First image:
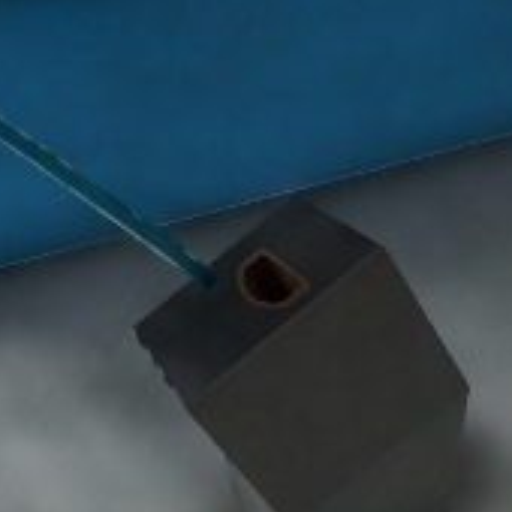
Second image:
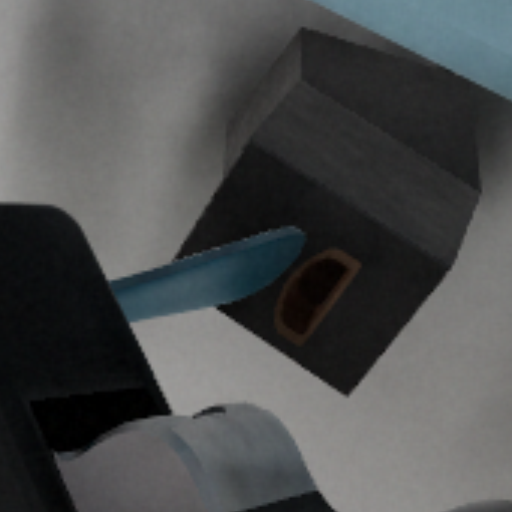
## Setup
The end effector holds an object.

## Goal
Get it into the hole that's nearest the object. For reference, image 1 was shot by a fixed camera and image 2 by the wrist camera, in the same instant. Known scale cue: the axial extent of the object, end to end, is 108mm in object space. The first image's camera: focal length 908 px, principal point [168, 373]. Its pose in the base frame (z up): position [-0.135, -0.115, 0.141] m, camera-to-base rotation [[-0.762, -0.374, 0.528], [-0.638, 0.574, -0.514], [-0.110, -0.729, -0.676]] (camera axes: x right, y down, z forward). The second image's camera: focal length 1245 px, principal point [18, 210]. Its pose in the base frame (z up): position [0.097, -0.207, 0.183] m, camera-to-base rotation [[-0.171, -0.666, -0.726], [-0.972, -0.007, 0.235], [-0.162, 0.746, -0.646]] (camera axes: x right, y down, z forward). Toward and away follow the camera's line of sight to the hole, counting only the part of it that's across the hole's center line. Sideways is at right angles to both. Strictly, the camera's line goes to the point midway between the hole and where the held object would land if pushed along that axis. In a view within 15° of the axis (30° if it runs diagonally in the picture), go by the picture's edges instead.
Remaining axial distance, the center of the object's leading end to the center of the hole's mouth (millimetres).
3 mm
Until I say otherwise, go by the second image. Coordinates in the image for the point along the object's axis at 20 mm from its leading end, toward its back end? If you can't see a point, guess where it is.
[232, 265]
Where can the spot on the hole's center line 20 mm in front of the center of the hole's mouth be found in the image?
[275, 351]
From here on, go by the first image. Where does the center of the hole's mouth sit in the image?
[265, 281]
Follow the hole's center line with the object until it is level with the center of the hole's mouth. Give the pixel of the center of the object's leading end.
[221, 293]
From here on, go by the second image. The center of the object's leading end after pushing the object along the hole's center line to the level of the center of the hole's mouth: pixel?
[296, 244]
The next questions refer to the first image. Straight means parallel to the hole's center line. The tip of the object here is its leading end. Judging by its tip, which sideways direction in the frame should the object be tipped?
Left
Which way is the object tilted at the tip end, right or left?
Right
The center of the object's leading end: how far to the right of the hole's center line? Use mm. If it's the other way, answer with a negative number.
-7
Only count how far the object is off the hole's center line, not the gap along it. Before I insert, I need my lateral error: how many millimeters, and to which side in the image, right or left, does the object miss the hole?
7 mm, left
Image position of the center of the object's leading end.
[212, 282]
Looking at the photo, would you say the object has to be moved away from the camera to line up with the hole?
No
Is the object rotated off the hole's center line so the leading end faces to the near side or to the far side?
Near side
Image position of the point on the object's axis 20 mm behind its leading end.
[108, 213]
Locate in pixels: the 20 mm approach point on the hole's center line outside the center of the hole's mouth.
[195, 183]
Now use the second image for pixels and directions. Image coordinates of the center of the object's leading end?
[292, 251]
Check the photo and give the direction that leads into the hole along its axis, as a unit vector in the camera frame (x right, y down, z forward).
[0.45, -0.39, 0.81]
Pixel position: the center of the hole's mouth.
[309, 293]
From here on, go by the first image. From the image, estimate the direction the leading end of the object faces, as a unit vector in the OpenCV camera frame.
[0.81, 0.49, 0.33]
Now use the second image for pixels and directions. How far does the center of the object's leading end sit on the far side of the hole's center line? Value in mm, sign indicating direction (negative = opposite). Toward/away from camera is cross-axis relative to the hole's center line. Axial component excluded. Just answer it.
-6
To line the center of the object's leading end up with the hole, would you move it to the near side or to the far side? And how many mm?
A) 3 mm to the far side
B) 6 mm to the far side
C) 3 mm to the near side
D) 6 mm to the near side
B
